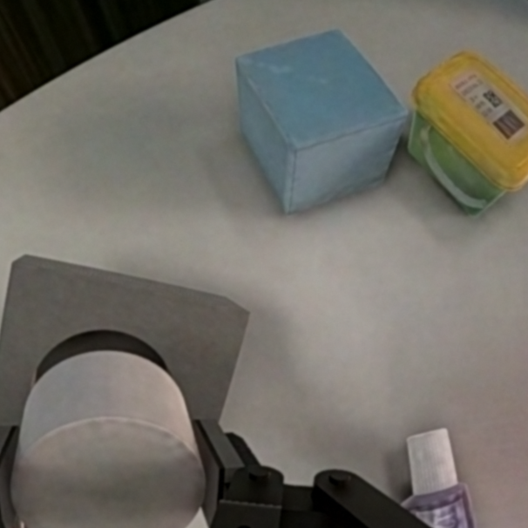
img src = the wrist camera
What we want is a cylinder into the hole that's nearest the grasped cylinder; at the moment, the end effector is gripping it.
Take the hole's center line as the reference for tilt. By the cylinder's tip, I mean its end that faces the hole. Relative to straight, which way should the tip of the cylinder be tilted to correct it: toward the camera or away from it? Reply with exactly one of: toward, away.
away
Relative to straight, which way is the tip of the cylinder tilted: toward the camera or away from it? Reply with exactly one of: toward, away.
toward
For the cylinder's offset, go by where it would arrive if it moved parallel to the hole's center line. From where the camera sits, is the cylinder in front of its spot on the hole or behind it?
in front
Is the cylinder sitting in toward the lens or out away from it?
in
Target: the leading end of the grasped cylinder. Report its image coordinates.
(105, 421)
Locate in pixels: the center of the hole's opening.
(102, 400)
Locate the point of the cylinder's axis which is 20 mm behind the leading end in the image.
(106, 459)
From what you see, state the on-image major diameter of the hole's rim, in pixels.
145
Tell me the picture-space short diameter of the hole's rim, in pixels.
135
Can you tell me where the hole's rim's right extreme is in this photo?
(175, 396)
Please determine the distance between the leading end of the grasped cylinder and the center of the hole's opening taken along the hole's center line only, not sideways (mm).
34.3
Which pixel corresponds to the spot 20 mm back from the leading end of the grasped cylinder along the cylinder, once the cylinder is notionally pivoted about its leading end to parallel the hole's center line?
(106, 447)
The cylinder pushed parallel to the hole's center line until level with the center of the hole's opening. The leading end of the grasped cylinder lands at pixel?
(102, 386)
